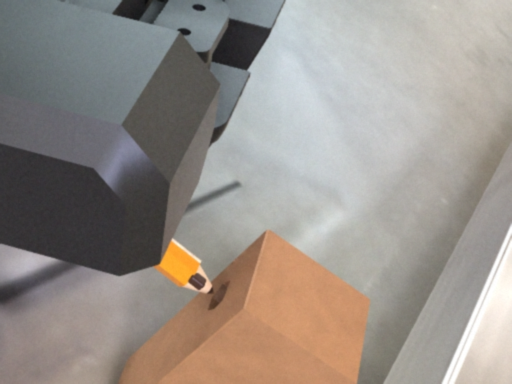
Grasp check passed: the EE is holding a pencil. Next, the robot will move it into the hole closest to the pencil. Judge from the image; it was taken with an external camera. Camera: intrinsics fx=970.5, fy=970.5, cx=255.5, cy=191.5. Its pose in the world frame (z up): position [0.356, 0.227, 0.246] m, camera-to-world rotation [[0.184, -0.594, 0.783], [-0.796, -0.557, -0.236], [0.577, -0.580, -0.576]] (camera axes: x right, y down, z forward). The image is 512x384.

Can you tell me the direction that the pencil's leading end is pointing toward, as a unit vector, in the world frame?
[-0.04, -1.00, -0.07]

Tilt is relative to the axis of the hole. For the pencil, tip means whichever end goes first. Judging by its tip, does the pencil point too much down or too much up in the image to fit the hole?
down

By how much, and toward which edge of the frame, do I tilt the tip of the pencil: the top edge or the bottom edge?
4° toward the top edge

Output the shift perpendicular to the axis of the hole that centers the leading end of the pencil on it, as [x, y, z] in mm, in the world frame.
[0.2, 0.0, 0.1]

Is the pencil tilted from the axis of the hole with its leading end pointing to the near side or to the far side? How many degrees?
Far side, 1°

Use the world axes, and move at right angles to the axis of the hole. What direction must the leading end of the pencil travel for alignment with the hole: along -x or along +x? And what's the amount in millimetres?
0 mm
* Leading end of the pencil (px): (214, 294)
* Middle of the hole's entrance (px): (218, 295)
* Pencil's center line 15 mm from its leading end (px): (177, 264)
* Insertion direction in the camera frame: [0.80, 0.56, 0.24]
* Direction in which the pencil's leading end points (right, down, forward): [0.75, 0.62, 0.25]
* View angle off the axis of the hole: 75°
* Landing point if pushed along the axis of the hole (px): (218, 296)
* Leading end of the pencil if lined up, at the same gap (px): (215, 293)
